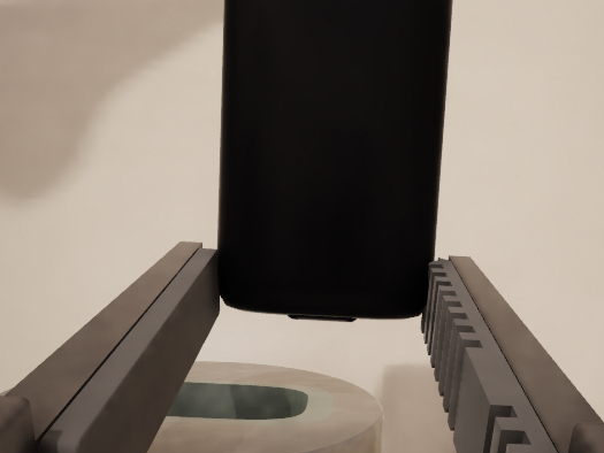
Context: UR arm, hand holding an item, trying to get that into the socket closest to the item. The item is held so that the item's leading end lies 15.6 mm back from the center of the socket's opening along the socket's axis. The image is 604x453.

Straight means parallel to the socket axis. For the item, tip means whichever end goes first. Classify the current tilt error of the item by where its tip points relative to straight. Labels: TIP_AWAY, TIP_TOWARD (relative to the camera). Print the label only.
TIP_AWAY

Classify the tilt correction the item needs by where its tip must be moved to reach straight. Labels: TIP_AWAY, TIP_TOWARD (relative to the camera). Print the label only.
TIP_TOWARD

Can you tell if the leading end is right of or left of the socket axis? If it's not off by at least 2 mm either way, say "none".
right
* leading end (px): [323, 314]
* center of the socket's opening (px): [194, 398]
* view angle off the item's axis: 80 degrees
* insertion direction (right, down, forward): [-0.05, 1.00, 0.05]
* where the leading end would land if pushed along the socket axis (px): [319, 403]
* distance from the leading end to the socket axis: 21 mm
